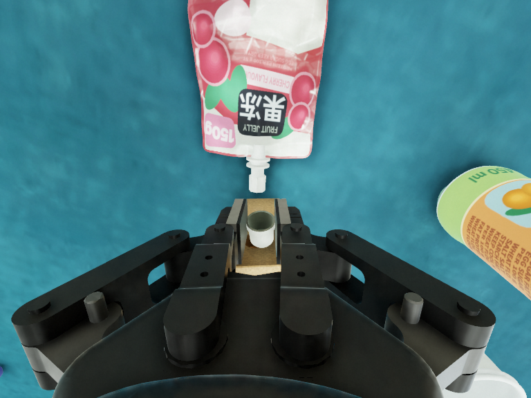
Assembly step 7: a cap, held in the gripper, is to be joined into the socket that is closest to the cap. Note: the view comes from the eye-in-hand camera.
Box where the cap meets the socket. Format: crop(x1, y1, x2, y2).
crop(210, 170, 310, 270)
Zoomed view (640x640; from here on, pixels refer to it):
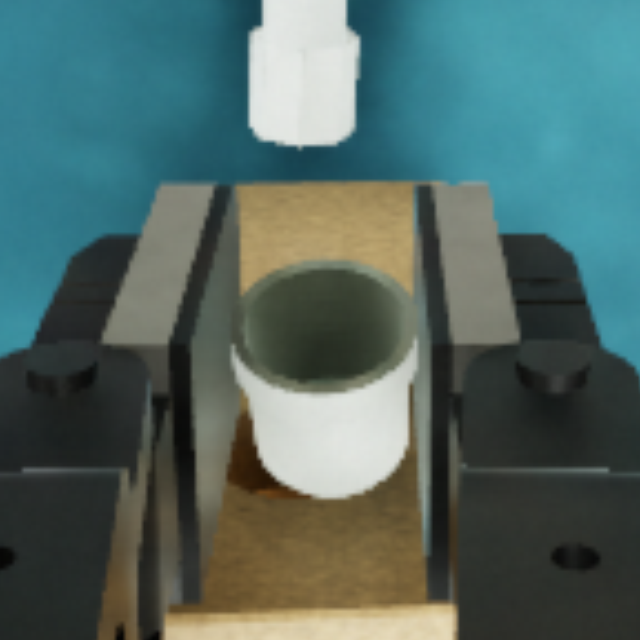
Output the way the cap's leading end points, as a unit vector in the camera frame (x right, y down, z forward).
[0.04, 0.75, 0.65]
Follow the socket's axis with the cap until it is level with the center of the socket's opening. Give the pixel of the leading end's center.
(332, 464)
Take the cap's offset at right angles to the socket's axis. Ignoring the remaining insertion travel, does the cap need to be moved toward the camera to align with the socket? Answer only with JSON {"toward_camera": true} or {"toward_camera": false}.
{"toward_camera": false}
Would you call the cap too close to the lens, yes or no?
Yes
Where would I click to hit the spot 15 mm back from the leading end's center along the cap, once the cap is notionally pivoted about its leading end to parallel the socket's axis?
(337, 308)
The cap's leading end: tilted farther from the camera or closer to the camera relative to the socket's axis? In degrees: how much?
farther, 17°
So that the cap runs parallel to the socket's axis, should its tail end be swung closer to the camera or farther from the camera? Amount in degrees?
farther, 17°
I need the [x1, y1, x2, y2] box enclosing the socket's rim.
[207, 403, 379, 499]
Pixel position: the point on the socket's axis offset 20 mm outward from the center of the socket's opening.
(297, 264)
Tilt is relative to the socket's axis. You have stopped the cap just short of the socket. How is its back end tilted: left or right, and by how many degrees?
Left, 4°
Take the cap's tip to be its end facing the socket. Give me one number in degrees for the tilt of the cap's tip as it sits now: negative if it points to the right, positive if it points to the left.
-4°
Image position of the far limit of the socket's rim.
(295, 403)
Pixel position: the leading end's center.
(333, 447)
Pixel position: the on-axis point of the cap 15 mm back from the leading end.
(325, 338)
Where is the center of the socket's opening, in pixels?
(294, 449)
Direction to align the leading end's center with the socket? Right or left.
left
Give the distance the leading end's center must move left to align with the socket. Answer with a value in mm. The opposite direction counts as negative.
3.8
